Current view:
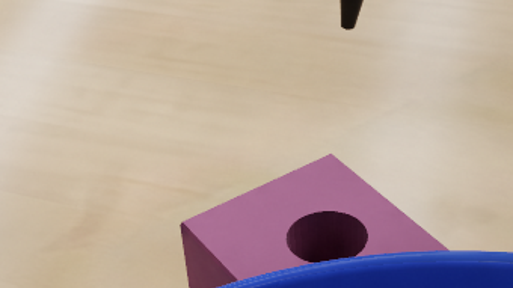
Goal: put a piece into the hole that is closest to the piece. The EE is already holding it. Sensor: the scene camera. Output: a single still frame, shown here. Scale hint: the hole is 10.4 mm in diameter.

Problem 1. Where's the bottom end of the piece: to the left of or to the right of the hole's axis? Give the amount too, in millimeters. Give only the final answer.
3.0 mm right
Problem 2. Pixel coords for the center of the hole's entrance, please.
(326, 237)
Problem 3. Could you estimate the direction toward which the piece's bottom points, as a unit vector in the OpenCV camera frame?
[0.04, 0.66, 0.75]
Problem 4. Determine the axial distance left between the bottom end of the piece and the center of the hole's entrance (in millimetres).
31.0
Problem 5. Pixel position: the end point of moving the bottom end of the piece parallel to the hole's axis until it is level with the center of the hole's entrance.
(350, 236)
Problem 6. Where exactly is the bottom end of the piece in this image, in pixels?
(348, 25)
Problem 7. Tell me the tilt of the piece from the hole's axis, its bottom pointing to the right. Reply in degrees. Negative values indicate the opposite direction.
-7
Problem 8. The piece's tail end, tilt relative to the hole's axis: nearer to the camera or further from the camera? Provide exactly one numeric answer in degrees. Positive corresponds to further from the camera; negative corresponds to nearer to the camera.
-3
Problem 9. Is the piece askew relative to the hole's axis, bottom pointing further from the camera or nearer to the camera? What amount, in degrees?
3° further
